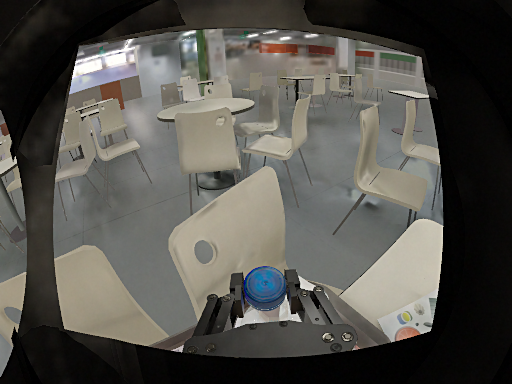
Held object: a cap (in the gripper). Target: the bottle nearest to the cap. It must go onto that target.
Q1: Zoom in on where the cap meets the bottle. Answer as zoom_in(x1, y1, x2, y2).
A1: zoom_in(220, 250, 320, 350)
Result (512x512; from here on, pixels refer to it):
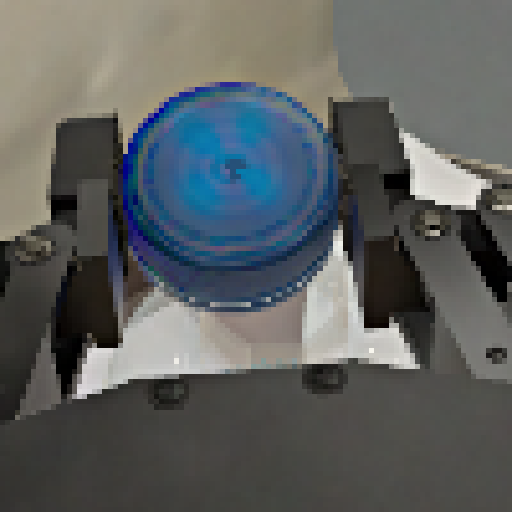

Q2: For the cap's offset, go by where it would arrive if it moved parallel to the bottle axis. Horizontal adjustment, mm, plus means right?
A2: 6 mm

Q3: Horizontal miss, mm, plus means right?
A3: -6 mm

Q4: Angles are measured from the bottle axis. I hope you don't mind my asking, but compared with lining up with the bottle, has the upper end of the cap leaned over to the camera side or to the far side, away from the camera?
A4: Camera side

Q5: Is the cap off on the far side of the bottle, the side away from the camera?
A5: No

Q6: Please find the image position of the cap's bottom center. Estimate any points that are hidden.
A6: (232,221)

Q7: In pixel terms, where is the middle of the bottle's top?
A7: (273,286)

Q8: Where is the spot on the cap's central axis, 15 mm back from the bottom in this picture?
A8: (230,175)

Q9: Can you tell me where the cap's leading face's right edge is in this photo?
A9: (337,219)

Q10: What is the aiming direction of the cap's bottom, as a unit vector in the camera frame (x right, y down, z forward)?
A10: [0.05, 0.77, 0.63]

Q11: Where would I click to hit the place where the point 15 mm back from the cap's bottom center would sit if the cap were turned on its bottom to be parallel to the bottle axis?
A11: (230,163)

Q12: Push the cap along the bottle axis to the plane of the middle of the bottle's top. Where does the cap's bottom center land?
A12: (234,297)
